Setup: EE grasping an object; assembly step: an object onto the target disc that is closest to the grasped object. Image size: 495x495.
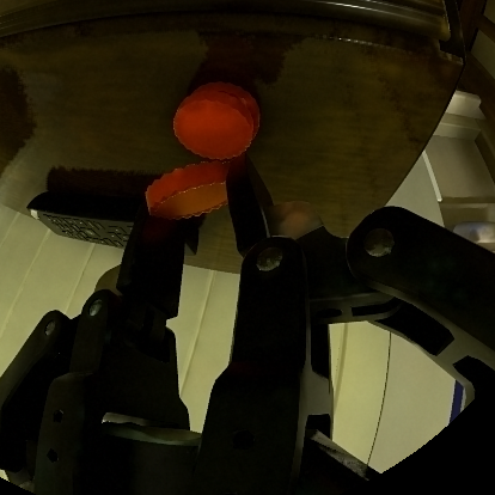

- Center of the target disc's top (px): (211,133)
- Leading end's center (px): (192,184)
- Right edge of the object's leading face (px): (235,175)
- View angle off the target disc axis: 45 degrees
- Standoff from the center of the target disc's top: 25.0 mm
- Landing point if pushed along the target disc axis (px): (207,133)
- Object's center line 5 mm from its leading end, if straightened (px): (188,196)
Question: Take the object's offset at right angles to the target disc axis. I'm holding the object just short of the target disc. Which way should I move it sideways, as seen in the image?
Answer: Right.
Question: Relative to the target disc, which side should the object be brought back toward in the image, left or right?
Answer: Right
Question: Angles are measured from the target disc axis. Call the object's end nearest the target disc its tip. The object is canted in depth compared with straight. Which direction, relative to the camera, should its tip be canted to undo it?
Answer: Away from the camera
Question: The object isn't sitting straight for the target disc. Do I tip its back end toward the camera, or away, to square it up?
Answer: Toward
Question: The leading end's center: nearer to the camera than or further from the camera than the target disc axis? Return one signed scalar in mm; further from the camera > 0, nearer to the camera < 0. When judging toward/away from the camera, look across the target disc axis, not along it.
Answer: 0.7
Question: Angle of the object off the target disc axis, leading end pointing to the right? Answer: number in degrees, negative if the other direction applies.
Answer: -31
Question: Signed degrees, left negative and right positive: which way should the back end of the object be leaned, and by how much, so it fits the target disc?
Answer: -31°
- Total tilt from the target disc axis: 32 degrees
